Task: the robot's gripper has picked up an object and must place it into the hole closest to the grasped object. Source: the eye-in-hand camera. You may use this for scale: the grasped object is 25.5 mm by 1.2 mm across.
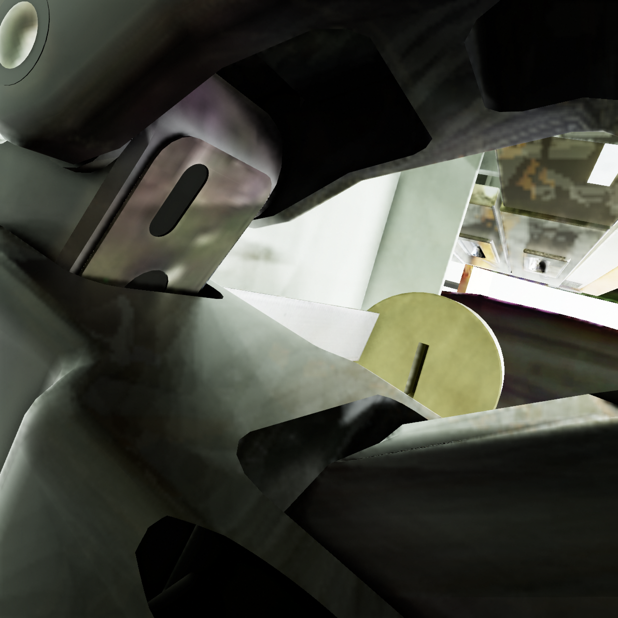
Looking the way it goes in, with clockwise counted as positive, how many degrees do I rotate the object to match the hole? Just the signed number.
-8

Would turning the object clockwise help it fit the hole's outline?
No.

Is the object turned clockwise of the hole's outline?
Yes.

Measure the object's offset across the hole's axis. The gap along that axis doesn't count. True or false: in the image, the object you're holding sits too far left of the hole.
True

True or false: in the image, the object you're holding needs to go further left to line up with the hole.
False

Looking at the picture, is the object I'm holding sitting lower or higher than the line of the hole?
higher

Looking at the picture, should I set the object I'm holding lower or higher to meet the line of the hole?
lower

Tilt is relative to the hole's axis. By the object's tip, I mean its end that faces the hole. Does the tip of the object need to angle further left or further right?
Further left

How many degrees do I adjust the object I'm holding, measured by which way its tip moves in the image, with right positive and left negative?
-6°

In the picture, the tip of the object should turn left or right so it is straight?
left

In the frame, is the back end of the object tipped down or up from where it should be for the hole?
up

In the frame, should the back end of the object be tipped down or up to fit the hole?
down
